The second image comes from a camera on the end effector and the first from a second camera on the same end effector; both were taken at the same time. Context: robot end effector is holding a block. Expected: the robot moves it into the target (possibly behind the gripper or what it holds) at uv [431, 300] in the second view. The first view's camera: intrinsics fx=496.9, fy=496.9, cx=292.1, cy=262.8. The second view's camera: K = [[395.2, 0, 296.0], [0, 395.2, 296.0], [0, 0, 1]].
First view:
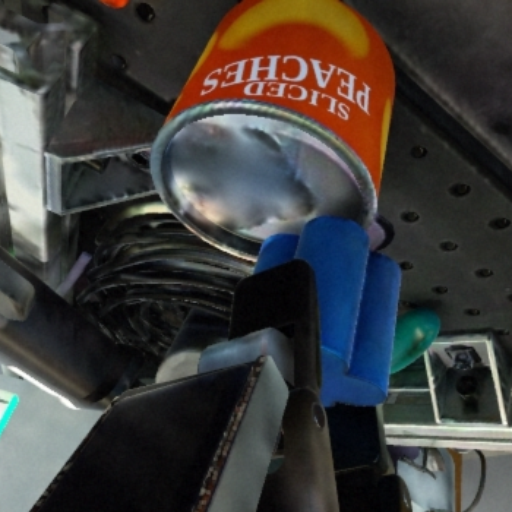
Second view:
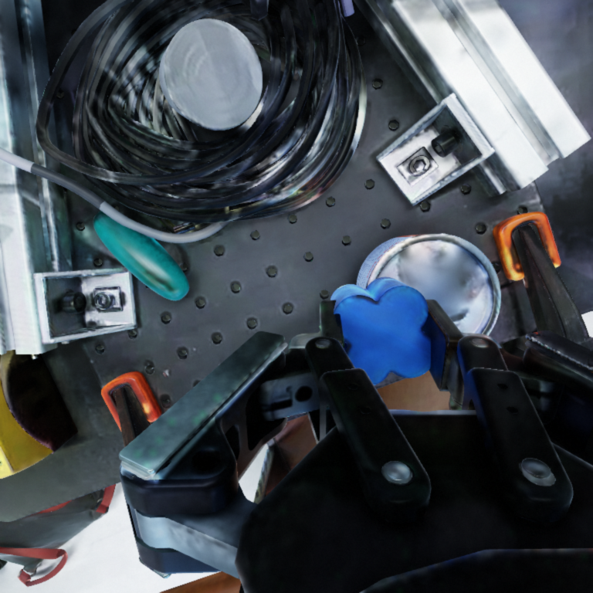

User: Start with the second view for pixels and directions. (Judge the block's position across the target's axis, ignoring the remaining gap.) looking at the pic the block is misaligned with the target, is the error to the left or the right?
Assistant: to the left

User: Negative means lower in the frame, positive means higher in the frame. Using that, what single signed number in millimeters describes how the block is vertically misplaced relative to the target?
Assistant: -8.3 mm

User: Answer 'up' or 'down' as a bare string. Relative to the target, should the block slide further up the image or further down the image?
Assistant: up
